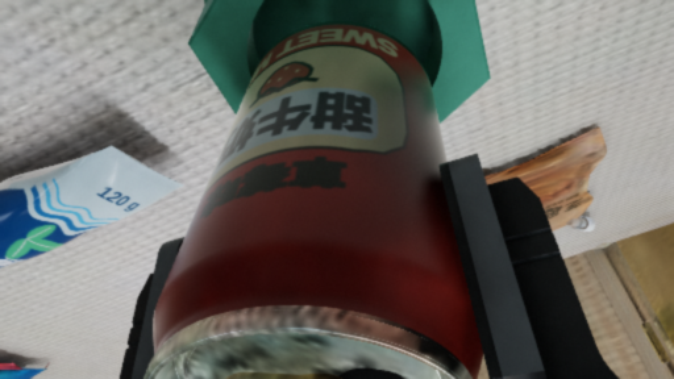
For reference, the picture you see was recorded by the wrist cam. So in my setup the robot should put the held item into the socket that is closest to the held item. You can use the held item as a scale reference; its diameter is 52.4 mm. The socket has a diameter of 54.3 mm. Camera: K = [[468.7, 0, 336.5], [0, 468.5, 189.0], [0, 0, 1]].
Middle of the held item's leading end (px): (340, 110)
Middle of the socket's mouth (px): (344, 62)
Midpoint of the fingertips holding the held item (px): (326, 237)
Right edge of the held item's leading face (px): (433, 108)
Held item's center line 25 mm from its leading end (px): (335, 163)
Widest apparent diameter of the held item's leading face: 184 px
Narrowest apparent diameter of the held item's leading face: 160 px
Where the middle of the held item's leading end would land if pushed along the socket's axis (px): (339, 97)
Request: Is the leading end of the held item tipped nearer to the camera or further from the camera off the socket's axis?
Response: Further
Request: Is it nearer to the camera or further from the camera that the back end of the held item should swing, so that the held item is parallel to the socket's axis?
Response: Further
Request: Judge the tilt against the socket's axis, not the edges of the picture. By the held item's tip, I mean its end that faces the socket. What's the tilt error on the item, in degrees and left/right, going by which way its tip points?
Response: 4° right
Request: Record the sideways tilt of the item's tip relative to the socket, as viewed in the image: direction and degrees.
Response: Right, 4°
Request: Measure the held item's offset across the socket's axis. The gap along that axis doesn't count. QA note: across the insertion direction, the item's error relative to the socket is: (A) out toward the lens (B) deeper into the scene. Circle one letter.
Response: B
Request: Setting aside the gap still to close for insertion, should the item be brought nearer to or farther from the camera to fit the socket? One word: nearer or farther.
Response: nearer
